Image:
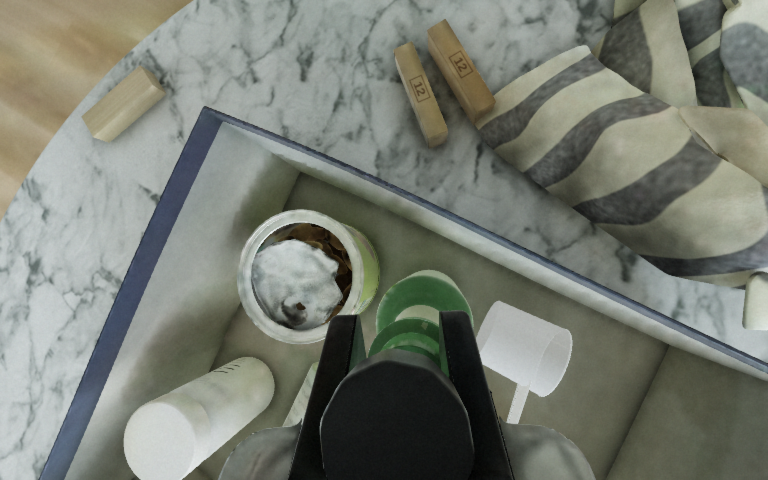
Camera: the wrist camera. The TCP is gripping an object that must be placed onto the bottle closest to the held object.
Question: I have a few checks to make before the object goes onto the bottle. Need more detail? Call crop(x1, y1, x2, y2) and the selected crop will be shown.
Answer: crop(200, 190, 490, 480)
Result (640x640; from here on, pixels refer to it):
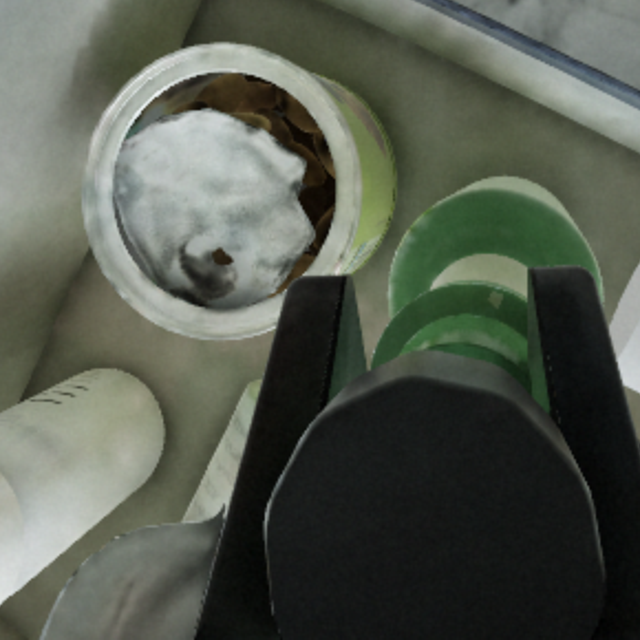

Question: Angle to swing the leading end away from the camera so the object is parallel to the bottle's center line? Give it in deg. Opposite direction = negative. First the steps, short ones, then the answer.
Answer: If it were straight, the object would be seen about 25° from end-on
It's seen about 17° from end-on
Its rear end leans 25 - 17 = 8° towards the camera, so its leading end points away from the camera
Answer: -8

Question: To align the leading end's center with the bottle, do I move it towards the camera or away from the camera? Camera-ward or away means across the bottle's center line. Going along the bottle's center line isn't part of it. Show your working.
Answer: Leading end at [439, 488], bottle at [460, 432]
Gap along the axis ≈ 22.0 mm
Pushed straight on, it lands at [462, 402]
Its miss has a component of 29.1 px towards the camera
Scale that way ≈ 8.87 px/mm
Offset = 29.1 / 8.87 = 3.3 mm
Answer: away

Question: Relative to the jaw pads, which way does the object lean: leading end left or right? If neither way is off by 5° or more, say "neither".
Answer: neither

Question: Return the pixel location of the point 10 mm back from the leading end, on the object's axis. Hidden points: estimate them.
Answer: [431, 534]

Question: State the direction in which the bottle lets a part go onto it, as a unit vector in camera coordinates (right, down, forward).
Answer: [0.16, 0.06, 0.98]

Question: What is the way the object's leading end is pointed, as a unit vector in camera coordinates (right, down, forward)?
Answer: [0.10, 0.17, 0.98]
